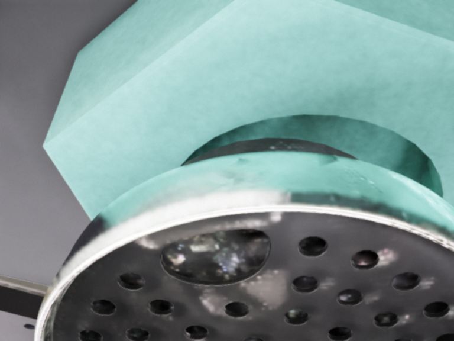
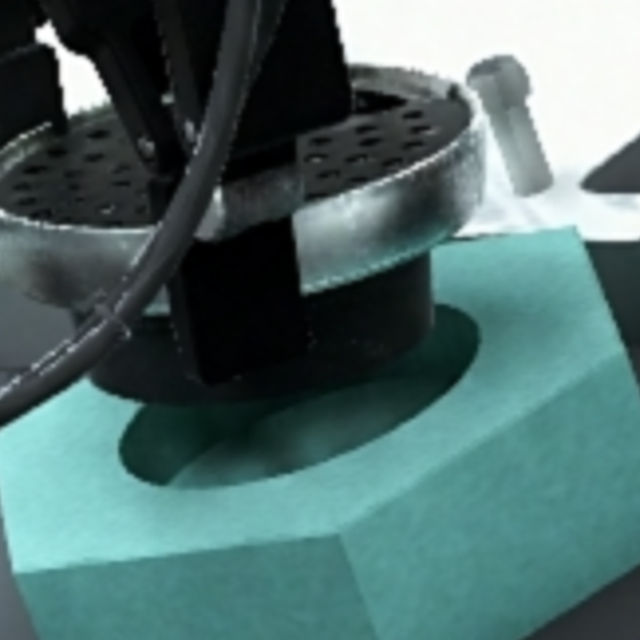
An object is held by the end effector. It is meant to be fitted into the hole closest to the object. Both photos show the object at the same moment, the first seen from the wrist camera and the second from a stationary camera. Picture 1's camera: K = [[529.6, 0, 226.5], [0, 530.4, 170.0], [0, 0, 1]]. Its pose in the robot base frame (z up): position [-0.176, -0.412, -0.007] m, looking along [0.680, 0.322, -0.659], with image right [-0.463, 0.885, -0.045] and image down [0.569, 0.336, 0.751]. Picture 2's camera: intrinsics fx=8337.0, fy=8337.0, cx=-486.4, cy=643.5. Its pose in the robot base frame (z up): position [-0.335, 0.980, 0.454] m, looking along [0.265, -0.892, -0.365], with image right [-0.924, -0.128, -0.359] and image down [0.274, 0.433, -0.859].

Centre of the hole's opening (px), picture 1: [301, 212]
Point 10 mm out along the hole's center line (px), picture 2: [279, 343]
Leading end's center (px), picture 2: [259, 345]
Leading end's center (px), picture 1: [272, 242]
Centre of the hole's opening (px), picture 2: [298, 393]
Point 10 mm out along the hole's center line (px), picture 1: [303, 246]
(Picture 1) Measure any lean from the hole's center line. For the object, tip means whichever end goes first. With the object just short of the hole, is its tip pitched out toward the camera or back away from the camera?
Back away from the camera
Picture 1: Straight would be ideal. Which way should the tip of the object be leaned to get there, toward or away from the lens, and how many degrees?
Toward the lens, 11°
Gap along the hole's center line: 8.4 mm
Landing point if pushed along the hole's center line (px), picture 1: [271, 214]
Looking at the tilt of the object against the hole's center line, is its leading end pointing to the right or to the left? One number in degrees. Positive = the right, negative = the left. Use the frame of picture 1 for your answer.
-1
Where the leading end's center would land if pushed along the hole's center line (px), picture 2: [275, 386]
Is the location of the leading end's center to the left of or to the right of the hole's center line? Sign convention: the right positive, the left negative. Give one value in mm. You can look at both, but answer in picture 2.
-3.3
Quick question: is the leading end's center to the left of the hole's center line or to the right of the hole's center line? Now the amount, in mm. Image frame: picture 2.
Left, 3.3 mm
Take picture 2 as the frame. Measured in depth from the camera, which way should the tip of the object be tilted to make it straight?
Away from the camera
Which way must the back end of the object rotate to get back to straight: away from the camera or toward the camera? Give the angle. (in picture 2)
Toward the camera, 4°
